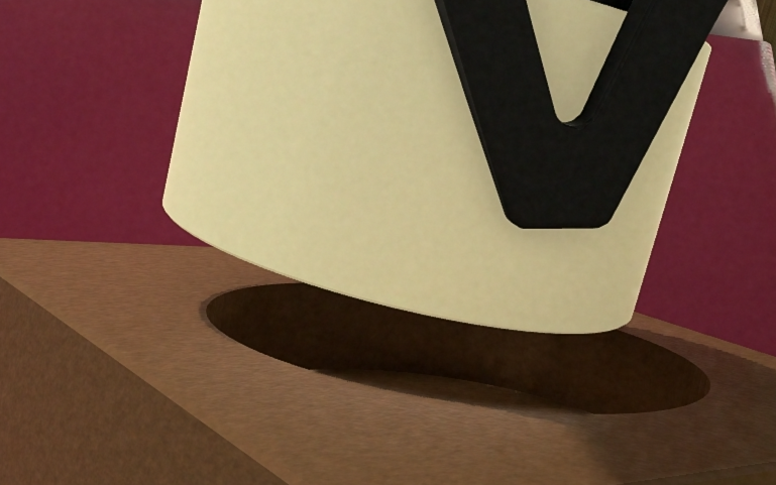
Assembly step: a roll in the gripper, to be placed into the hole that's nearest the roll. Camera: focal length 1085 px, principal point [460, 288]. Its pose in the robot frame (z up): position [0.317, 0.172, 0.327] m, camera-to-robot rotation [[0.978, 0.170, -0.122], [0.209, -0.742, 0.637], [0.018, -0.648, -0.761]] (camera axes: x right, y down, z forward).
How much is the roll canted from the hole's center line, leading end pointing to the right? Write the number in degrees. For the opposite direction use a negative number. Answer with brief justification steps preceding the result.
Leading end at [402, 252]
30 mm back along its center line: [442, 88]
If it were straight, that would be at [426, 85]
The difference has a component of 16.9 px to the right
At about 5.71 px/mm, that's 16.9 / 5.71 = 3.0 mm
Its back end leans asin(3.0 / 30) = 6° that way, so its leading end points to the left
So: -6
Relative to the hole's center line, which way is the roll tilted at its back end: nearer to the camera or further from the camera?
Nearer
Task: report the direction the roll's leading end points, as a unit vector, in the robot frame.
[-0.11, -0.62, -0.78]
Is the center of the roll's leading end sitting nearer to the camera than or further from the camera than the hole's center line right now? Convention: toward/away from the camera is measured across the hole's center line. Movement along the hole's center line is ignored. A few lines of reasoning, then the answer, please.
Leading end at [402, 252], hole at [459, 336]
Gap along the axis ≈ 13.1 mm
Pushed straight in, it lands at [392, 323]
Its miss has a component of 3.1 px further from the camera
Scale that way ≈ 1.12 px/mm
Offset = 3.1 / 1.12 = 2.8 mm
So: Further
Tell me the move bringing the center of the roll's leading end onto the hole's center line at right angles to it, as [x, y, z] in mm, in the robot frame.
[12.8, -0.7, 0.6]
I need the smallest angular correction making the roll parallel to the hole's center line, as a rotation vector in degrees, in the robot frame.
[-2, -5, 4]
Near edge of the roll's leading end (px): [383, 306]
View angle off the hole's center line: 78°
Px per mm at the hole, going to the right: 5.6
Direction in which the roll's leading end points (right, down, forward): [-0.25, 0.95, 0.21]
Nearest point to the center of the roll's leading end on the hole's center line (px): [470, 265]
